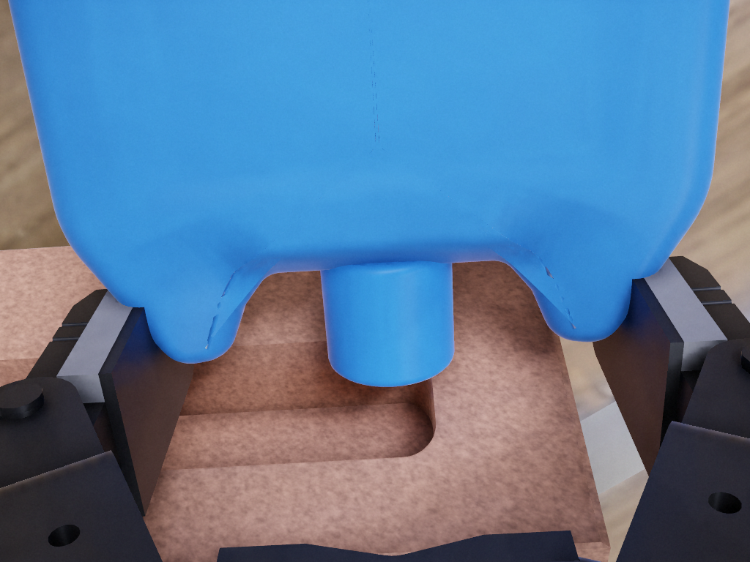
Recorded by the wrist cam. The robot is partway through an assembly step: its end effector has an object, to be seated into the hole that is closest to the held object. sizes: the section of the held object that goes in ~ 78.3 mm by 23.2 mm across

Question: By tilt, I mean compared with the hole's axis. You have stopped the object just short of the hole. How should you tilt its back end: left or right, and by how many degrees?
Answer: Left, 5°
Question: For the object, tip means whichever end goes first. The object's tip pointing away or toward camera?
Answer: toward
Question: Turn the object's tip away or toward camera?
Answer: away
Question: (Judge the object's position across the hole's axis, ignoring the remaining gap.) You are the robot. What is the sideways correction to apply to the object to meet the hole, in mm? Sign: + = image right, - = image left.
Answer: -33.1 mm
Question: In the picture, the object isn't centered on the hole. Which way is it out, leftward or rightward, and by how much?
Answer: Rightward, 33.1 mm
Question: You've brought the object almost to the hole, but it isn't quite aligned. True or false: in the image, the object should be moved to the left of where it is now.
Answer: True
